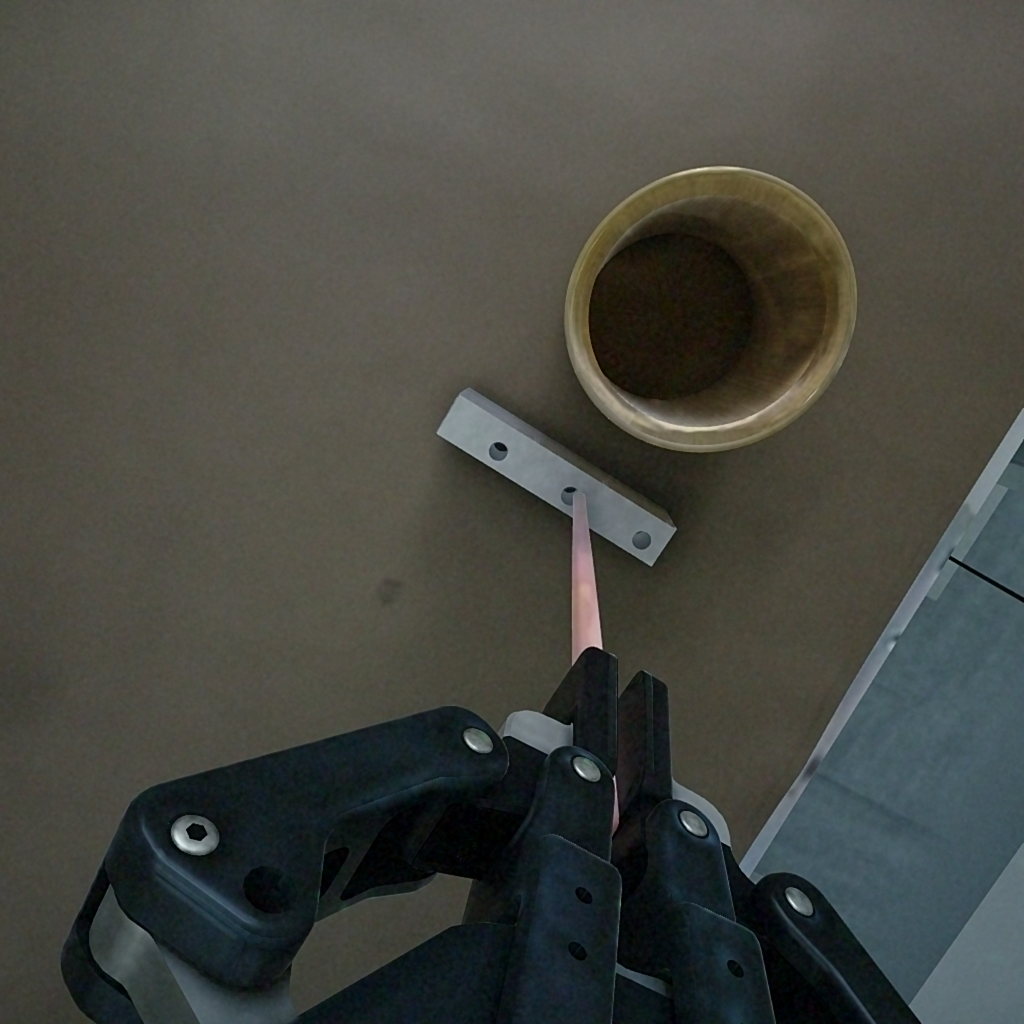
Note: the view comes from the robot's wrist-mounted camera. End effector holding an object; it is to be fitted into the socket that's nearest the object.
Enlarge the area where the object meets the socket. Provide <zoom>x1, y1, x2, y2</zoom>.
<zoom>530, 460, 630, 560</zoom>
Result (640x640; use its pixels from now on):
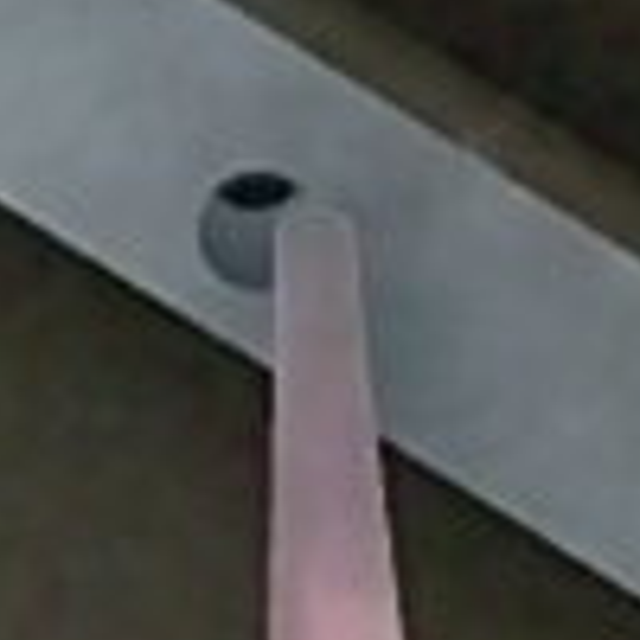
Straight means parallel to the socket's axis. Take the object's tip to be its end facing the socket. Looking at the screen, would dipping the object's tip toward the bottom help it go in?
Yes
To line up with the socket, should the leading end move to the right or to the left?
left
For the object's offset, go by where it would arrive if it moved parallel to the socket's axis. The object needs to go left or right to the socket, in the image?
Left
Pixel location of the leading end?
[313, 233]
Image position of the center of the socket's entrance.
[258, 231]
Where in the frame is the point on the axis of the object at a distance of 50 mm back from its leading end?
[326, 463]
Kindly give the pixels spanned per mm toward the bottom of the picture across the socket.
16.1
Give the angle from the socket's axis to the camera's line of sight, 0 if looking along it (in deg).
10°
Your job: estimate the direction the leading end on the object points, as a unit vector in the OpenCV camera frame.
[0.05, -0.26, 0.96]
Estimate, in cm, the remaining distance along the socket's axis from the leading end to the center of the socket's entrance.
Unclear from nearly end-on: probably 0 to 1.2 cm. A look from the side would help.
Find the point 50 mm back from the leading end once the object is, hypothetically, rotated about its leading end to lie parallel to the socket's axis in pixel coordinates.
[329, 395]
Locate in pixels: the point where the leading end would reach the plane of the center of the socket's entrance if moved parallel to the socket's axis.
[313, 230]
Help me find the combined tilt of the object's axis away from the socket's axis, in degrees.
4°
